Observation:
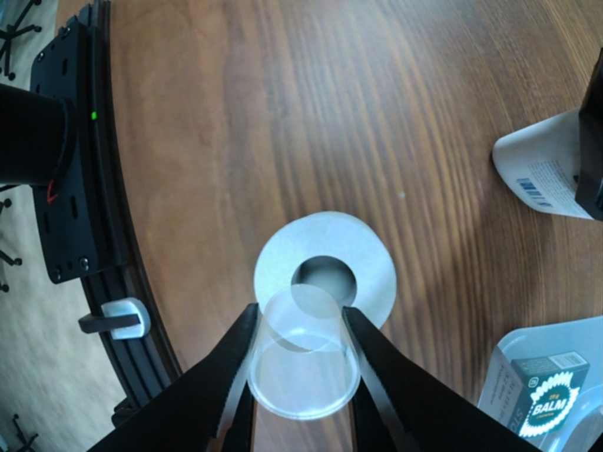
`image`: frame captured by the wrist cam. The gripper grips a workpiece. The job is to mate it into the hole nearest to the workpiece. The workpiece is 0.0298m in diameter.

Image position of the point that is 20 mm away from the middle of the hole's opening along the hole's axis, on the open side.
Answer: (319, 302)

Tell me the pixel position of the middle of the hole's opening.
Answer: (323, 288)

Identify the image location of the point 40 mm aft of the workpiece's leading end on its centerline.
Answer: (303, 376)

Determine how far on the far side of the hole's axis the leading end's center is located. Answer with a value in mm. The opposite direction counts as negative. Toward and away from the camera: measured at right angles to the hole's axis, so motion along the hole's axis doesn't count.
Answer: 7

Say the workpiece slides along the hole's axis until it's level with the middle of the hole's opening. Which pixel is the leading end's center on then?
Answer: (310, 299)

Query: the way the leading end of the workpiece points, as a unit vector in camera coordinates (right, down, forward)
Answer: [-0.01, -0.07, 1.00]

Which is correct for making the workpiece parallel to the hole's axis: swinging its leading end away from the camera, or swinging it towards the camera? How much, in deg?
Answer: Towards, 4°

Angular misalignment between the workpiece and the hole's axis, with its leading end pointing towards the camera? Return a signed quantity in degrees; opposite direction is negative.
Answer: -4

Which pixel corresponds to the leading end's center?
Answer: (302, 320)

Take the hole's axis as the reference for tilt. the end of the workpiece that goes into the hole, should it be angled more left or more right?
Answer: right

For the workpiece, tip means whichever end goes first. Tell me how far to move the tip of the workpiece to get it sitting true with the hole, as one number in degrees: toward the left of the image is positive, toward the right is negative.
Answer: -9°

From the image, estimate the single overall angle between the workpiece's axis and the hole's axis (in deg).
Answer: 10°

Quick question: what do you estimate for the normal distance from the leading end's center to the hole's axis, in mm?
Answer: 8 mm
